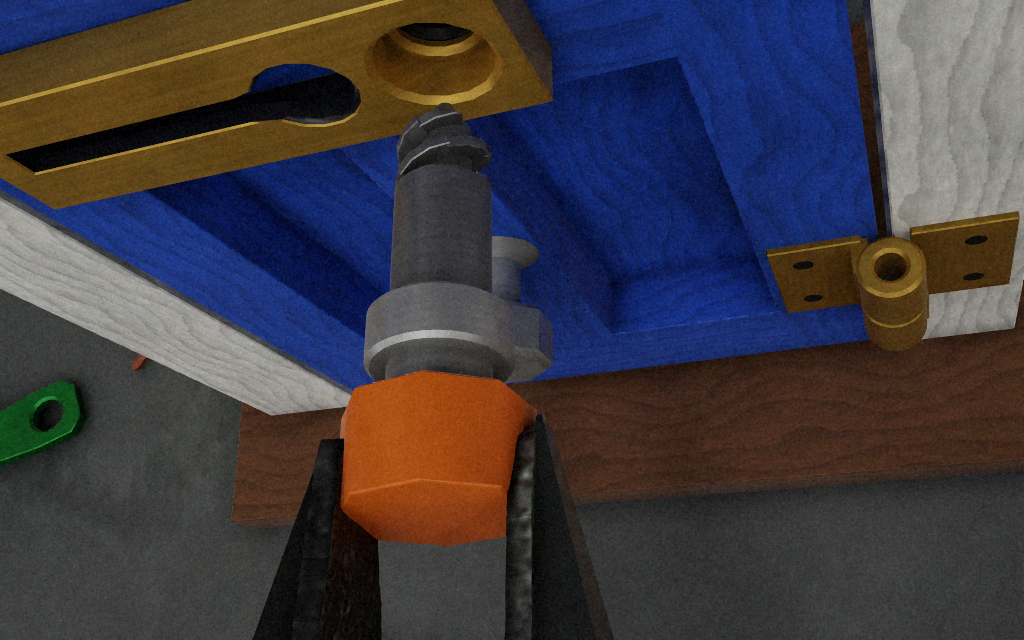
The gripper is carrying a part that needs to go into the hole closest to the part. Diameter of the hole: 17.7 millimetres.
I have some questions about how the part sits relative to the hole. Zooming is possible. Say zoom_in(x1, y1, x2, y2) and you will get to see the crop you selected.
zoom_in(180, 0, 670, 490)
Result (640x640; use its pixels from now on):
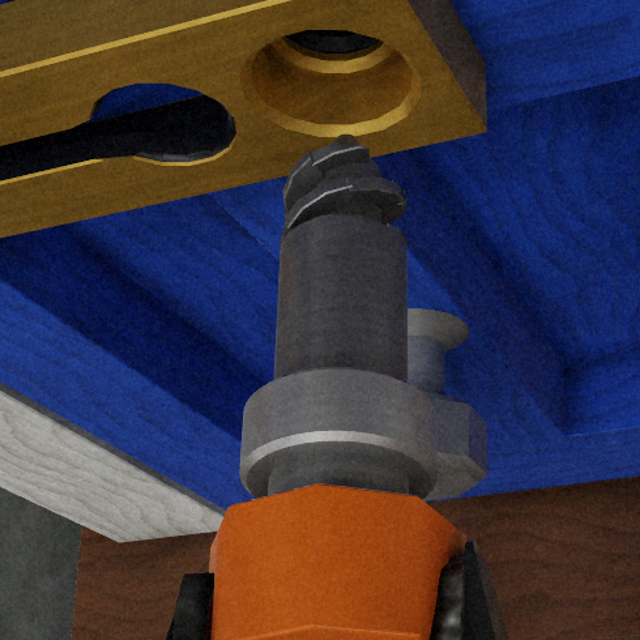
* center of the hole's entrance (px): [331, 83]
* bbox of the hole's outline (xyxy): [248, 32, 412, 129]
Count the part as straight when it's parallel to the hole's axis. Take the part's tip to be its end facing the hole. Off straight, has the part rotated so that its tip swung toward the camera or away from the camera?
Away from the camera
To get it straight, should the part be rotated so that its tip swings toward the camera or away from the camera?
Toward the camera
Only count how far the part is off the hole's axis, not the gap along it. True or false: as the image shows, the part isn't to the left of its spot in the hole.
True
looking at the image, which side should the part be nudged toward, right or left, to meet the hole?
left
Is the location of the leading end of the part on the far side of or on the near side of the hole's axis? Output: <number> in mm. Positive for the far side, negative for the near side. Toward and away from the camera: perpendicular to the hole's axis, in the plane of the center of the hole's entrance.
-9.5
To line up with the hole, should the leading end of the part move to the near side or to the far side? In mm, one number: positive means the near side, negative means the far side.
-9.5
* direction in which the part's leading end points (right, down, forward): [-0.01, -0.87, 0.48]
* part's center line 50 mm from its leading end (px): [335, 613]
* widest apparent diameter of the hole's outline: 164 px
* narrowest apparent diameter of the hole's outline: 97 px
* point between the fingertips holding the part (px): [340, 553]
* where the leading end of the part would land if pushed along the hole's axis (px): [348, 29]
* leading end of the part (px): [346, 139]
